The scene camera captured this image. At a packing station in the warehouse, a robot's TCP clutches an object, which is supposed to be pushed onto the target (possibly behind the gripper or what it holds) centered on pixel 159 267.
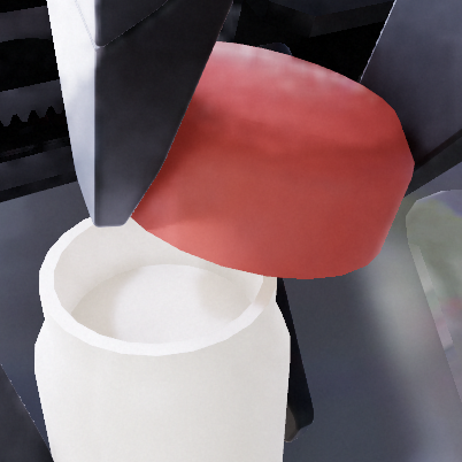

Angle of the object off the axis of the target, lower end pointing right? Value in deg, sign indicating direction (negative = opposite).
-13
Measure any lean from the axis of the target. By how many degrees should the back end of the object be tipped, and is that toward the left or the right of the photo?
13°, toward the left.
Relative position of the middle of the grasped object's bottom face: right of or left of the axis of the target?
right
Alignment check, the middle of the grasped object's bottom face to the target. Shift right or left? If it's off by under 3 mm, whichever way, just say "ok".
left
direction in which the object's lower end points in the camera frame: [-0.24, 0.83, 0.51]
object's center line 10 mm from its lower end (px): [265, 132]
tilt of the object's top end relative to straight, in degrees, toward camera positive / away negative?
-6°
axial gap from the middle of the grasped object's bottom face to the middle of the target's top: 6.9 mm
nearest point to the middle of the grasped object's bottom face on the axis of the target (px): [157, 228]
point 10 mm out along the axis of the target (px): [156, 210]
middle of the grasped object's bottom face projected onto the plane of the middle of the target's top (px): [245, 231]
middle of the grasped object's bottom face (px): [247, 194]
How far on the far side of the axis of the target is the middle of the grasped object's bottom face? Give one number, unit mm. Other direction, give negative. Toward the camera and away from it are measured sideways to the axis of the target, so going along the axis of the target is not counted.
8.3
